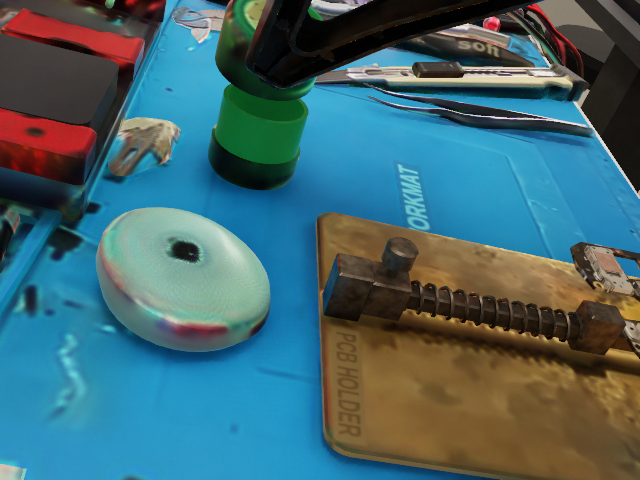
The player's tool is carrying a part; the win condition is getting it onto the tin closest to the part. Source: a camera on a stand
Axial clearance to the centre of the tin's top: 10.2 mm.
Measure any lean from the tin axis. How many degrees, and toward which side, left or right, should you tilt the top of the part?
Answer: 3 degrees, left
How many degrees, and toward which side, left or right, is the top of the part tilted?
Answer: 3 degrees, right
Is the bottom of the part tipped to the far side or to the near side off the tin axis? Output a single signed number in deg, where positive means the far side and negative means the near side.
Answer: 11
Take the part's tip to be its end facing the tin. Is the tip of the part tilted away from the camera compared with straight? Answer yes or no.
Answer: yes
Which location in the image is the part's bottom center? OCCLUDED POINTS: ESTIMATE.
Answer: [265, 67]
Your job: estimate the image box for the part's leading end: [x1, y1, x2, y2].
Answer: [215, 37, 314, 101]
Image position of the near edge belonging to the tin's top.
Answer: [262, 120]
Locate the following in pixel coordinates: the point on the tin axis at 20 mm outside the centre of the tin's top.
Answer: [282, 38]
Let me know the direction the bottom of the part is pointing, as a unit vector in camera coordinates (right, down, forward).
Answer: [-0.30, 0.64, 0.71]
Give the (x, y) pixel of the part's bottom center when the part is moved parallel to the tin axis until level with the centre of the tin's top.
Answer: [258, 99]
